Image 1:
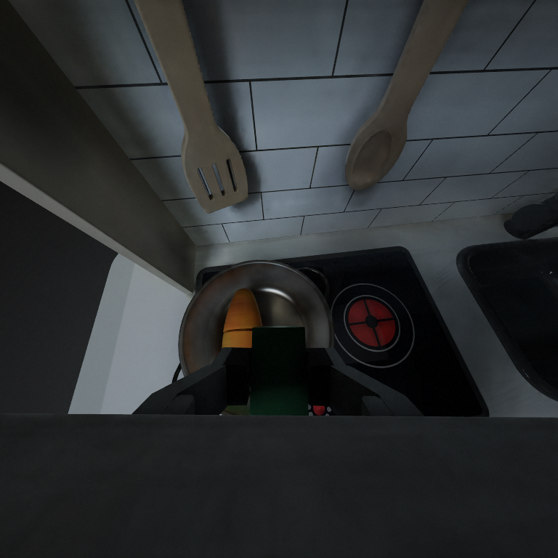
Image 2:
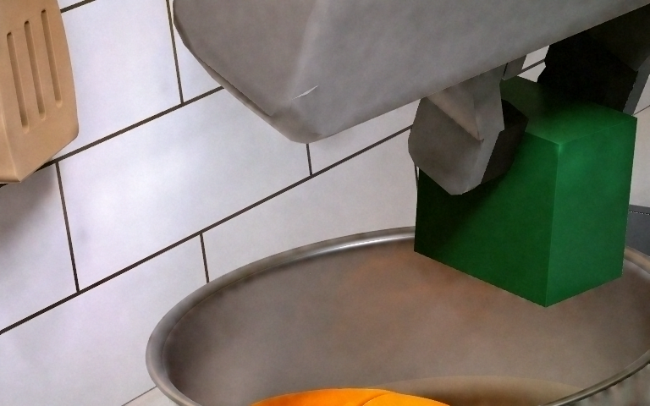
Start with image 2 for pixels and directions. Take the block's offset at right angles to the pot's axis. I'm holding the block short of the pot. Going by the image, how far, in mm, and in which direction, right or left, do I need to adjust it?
24 mm, left
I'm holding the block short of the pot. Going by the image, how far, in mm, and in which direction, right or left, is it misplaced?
24 mm, right
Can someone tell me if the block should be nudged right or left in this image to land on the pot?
It should be nudged left.
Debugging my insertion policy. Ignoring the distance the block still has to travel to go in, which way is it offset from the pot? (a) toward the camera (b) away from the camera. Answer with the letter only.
a
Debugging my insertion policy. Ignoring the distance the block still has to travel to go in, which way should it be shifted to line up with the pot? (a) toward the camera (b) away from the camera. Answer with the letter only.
b
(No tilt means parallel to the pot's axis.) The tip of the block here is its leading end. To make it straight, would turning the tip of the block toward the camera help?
Yes
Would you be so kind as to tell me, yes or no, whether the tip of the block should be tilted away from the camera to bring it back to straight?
No
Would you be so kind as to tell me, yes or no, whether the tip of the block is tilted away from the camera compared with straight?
Yes
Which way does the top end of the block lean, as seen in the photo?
Right
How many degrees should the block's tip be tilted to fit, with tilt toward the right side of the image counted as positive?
9°
